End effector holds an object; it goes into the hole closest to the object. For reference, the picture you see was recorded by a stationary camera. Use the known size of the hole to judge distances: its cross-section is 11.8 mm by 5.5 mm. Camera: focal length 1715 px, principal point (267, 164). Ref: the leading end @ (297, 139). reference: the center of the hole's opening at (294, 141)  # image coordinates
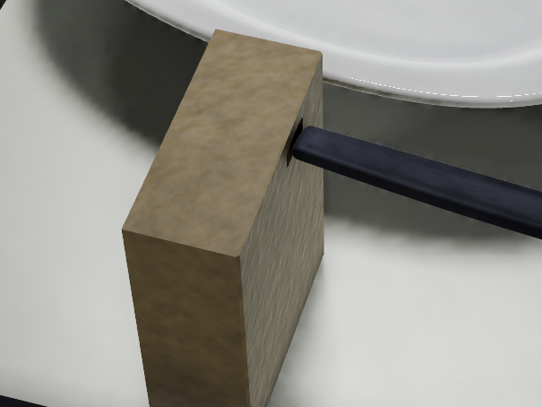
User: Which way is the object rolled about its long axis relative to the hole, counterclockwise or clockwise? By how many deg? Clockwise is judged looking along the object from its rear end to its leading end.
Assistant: Clockwise, 10.4°
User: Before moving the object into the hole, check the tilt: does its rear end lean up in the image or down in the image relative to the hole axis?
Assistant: Down
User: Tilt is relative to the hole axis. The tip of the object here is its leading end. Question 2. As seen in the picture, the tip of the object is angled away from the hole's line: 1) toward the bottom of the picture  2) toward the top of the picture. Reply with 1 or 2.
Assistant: 2
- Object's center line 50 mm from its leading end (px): (517, 207)
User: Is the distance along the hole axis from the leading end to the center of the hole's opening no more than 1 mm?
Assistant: Yes
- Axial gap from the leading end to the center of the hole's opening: 0.6 mm
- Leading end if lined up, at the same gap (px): (297, 142)
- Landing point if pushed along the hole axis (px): (294, 139)
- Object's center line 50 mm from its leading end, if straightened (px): (522, 190)
